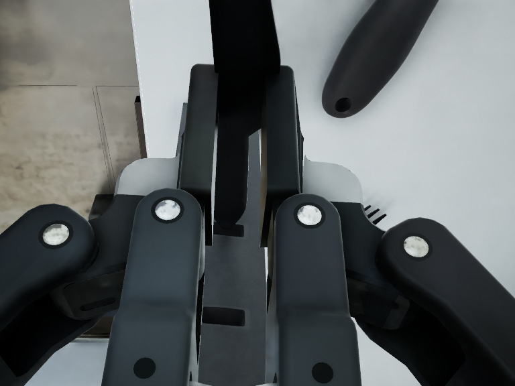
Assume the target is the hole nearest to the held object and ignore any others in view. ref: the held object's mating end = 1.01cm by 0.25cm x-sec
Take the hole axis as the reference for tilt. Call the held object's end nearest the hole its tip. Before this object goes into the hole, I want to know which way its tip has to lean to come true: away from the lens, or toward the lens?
Toward the lens
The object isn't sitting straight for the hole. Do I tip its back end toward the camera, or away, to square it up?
Away
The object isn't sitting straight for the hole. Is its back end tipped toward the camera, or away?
Toward
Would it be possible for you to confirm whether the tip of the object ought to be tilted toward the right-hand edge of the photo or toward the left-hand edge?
It ought to be tilted toward the left-hand edge.
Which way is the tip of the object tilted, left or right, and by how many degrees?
Right, 2 degrees
